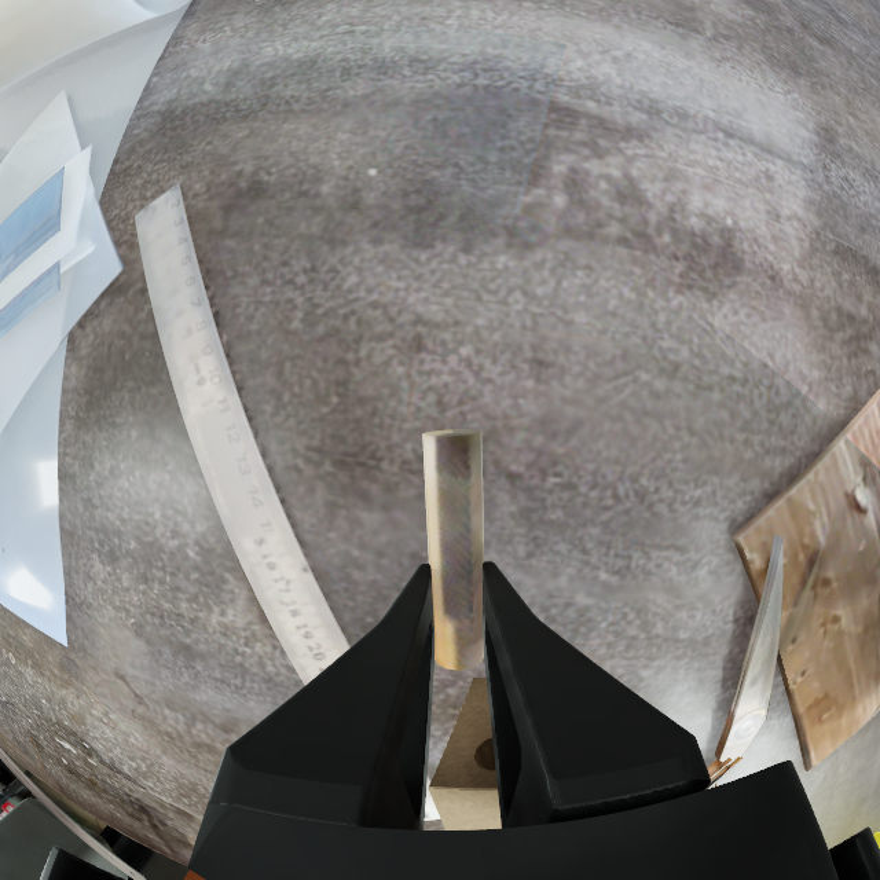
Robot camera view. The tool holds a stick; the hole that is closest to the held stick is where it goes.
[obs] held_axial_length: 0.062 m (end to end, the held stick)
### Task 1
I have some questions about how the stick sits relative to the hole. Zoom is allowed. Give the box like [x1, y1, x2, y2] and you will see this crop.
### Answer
[300, 430, 650, 780]
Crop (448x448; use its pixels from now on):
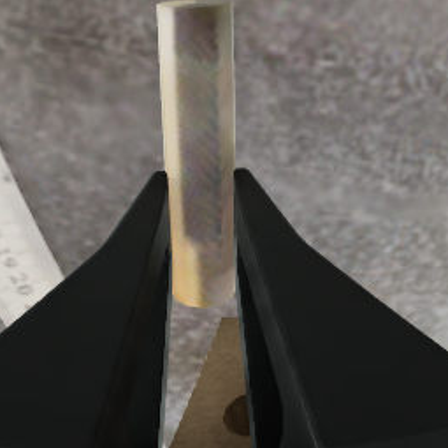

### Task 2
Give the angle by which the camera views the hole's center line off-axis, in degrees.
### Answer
46.6

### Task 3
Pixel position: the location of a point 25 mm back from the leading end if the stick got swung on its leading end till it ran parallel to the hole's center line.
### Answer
(177, 187)

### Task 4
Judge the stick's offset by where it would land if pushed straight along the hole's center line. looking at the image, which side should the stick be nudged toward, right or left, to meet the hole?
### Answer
right

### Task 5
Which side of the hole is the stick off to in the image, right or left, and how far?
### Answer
Left, 4.8 mm

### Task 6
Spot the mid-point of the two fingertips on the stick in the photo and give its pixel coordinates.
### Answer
(201, 191)

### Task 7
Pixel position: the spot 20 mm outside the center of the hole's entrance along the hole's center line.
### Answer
(242, 349)

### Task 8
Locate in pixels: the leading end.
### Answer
(204, 289)

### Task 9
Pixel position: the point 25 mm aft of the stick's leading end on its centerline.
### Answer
(200, 188)

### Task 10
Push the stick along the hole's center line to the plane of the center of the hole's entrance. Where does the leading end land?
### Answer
(232, 395)

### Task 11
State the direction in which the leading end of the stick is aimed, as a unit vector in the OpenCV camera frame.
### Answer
[0.05, 0.99, 0.13]

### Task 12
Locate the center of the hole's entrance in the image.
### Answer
(258, 412)

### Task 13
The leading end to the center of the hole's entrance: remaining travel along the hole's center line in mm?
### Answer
32.3 mm

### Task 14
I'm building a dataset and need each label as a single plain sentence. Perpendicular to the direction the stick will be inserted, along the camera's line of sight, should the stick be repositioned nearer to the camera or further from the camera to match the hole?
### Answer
It should be repositioned nearer to the camera.

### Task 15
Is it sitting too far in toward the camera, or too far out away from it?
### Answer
Too far out away from it

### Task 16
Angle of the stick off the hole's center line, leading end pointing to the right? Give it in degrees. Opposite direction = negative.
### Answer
-10.3

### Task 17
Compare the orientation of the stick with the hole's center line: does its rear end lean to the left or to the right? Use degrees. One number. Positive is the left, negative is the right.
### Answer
-10.3
